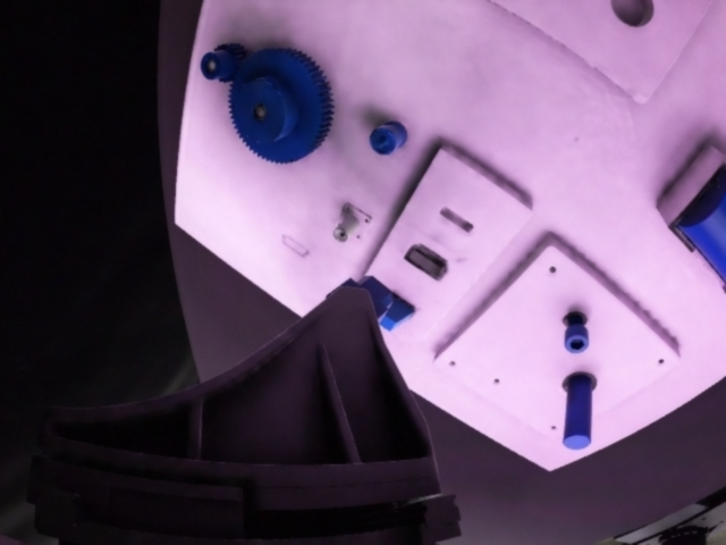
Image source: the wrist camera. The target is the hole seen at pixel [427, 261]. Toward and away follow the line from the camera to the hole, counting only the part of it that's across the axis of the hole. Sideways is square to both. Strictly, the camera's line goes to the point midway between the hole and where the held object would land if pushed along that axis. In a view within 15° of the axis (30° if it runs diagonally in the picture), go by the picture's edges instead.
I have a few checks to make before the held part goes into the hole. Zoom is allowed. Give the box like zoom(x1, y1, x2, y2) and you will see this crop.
zoom(360, 220, 480, 340)
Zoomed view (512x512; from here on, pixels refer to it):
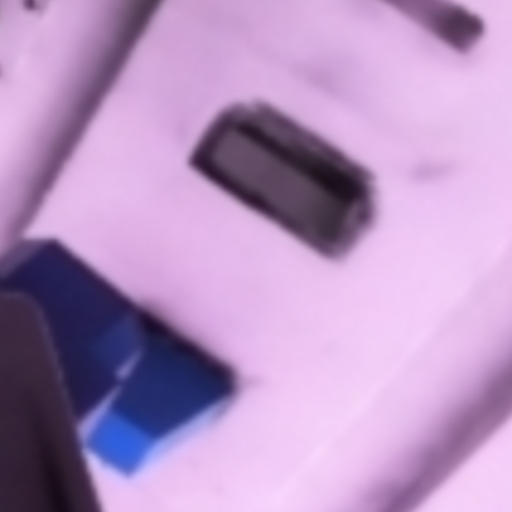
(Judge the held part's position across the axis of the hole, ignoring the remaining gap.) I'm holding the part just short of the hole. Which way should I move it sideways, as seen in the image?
Right.
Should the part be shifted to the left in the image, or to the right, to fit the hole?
It should be shifted to the right.
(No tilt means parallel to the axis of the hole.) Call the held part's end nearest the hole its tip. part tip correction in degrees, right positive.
-10.8
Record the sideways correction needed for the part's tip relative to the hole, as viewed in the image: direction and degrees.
Left, 10.8°
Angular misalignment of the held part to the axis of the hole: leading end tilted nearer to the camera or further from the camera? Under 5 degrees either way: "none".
none
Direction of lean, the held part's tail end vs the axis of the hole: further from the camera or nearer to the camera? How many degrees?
Nearer, 0.9 degrees
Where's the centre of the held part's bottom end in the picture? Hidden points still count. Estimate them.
(79,298)
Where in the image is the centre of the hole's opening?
(290,176)
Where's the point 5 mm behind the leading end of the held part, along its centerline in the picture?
(53,321)
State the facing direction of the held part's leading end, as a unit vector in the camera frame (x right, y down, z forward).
[0.56, -0.42, 0.71]
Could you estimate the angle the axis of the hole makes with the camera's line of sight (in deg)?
36.1 degrees
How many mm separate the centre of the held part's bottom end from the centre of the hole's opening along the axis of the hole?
33 mm
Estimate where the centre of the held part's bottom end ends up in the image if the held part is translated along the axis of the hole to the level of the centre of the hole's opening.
(184,139)
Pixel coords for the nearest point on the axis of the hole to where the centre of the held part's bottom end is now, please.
(199,343)
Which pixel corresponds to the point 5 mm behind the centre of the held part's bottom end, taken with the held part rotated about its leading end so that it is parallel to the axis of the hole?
(60,326)
